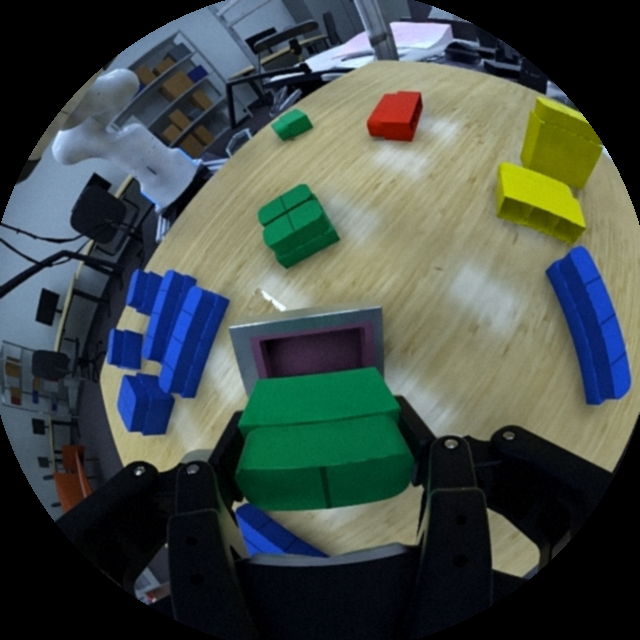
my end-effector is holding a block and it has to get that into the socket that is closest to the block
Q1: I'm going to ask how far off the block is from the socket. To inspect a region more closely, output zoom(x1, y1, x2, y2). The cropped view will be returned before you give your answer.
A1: zoom(160, 260, 430, 530)
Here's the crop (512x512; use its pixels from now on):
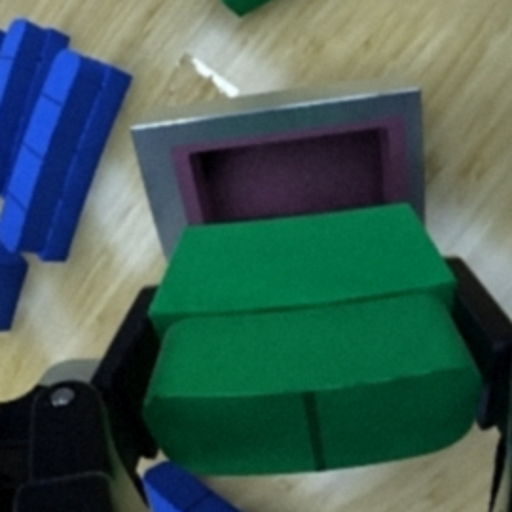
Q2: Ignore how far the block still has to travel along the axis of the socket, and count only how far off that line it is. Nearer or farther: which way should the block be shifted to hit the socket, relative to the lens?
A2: Nearer
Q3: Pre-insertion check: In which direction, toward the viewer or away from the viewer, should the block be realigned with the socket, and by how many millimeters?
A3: Toward the viewer, 13.5 mm
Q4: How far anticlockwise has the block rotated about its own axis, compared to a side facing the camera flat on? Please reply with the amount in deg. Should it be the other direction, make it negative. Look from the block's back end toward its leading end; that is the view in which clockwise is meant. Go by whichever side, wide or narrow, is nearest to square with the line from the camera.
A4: 2
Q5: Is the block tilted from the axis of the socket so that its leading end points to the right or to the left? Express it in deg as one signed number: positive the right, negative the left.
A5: 0
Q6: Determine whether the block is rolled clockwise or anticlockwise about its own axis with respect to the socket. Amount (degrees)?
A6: 1° clockwise
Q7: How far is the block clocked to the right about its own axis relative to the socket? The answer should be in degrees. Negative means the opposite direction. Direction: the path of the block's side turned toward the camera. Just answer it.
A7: 1
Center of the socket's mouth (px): (294, 186)
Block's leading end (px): (301, 264)
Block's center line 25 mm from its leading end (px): (306, 321)
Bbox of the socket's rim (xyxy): [187, 126, 393, 240]
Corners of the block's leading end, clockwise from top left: (182, 226), (410, 201), (409, 291), (204, 314)
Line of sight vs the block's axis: 33°
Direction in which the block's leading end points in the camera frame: [-0.04, -0.23, 0.97]
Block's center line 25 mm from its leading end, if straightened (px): (307, 322)
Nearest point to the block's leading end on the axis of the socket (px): (297, 223)
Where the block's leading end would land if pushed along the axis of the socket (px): (298, 223)
